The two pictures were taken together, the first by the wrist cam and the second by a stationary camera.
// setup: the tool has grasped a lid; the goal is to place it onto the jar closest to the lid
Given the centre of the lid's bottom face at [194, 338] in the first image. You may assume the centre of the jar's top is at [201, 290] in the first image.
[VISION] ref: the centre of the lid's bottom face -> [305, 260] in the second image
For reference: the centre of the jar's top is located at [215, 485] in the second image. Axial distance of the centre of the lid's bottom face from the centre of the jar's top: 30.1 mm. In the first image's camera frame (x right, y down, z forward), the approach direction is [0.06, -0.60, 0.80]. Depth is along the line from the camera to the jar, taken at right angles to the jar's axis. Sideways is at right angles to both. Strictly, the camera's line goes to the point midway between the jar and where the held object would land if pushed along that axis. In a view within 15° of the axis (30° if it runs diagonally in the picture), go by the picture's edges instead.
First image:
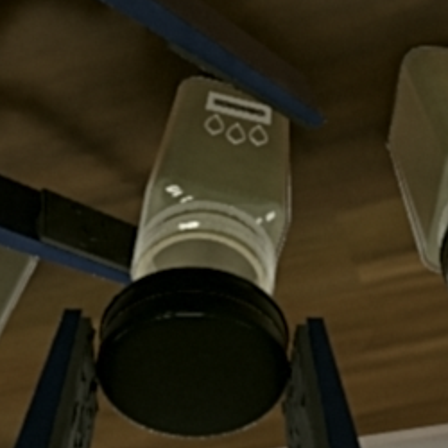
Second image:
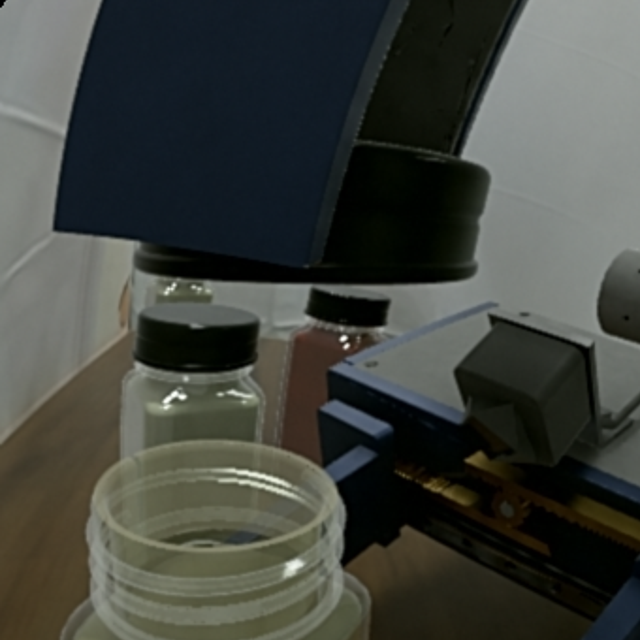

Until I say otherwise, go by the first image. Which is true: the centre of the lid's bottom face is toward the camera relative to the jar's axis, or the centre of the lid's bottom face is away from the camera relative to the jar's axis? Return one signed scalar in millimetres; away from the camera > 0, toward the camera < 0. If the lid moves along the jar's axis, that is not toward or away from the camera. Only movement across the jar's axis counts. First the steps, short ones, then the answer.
The first image: leading end at [194, 338], jar at [201, 290]
The second image: leading end at [305, 260], jar at [215, 485]
Let g be the gap along the axis, d the offset away from the first image's camera, and s the offset to the right in the first image
s ≈ 0.2 mm
In the first image it looks 10.5 mm out along the axis: 0.59 g + 0.81 d = 10.5
In the second image it looks 25.6 mm out along the axis: 0.92 g + 0.21 d - 0.34 s = 25.6
Solving: g = 29.9 mm, d = -8.8 mm
So: -8.8
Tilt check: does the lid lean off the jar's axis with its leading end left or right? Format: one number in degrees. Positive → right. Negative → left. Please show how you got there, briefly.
Leading end at [194, 338]
10 mm back along its center line: [193, 371]
If it were straight, that would be at [189, 368]
The difference has a component of 3.5 px right
At about 4.81 px/mm, that's 3.5 / 4.81 = 0.7 mm
Its back end leans asin(0.7 / 10) = 4° that way, so its leading end points left
So: -4
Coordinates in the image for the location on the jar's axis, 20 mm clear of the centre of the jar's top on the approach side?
[193, 339]
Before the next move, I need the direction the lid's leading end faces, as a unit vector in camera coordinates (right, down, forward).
[0.00, -0.67, 0.74]
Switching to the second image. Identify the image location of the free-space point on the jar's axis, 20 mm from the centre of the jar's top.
[228, 332]
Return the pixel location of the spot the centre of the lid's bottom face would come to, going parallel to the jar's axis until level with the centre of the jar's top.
[271, 501]
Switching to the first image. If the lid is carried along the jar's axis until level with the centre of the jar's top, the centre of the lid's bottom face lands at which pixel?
[206, 262]
